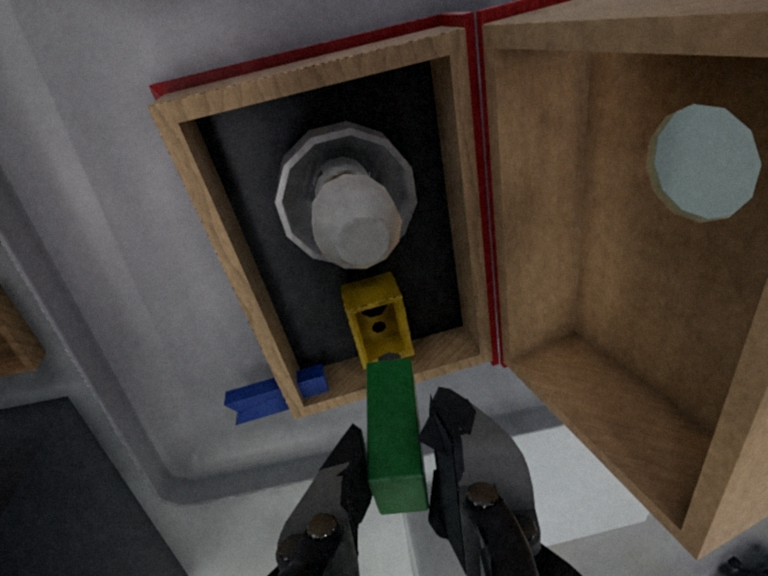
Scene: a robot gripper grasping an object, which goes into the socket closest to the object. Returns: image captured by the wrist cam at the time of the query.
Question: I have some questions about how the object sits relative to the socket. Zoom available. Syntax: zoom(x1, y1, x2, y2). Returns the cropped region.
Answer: zoom(260, 250, 560, 550)
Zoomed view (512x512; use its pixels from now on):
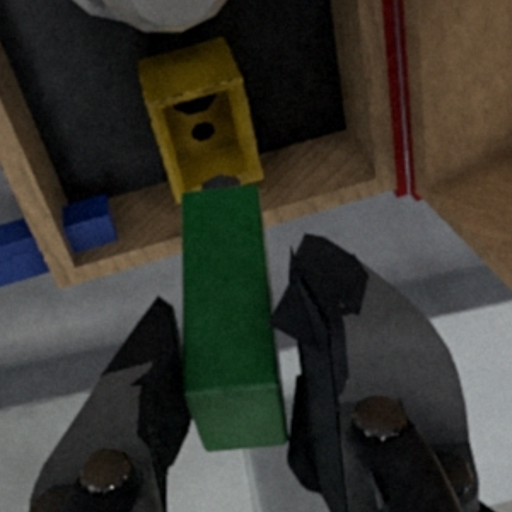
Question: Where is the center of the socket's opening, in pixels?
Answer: [208, 143]
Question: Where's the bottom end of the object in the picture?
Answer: [224, 199]
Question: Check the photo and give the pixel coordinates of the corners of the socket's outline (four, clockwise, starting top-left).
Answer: [156, 109], [235, 86], [255, 175], [182, 196]
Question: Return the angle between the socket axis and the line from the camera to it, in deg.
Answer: 39
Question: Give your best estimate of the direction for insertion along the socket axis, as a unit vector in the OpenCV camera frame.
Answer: [-0.20, -0.51, 0.83]
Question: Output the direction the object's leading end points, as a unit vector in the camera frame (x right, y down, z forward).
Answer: [-0.04, -0.67, 0.74]
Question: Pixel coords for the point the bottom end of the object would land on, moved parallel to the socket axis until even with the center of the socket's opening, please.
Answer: [207, 145]
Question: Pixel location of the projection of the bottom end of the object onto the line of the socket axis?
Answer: [225, 197]
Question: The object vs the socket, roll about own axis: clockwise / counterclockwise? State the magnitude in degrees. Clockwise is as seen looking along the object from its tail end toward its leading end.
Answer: 3 deg clockwise
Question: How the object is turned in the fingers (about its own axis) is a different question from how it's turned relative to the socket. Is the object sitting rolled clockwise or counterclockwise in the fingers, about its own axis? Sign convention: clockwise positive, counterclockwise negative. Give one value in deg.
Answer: 1
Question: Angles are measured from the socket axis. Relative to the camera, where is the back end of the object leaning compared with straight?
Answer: Away from the camera
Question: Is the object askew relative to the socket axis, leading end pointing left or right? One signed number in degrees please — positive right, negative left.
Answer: 11
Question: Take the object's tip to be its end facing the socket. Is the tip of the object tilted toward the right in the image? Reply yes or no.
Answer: yes
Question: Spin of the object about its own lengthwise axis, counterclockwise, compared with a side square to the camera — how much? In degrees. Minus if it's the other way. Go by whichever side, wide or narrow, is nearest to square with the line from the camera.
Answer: 5
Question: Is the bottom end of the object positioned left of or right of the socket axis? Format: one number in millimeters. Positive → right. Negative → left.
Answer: 0
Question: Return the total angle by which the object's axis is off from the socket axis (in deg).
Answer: 14
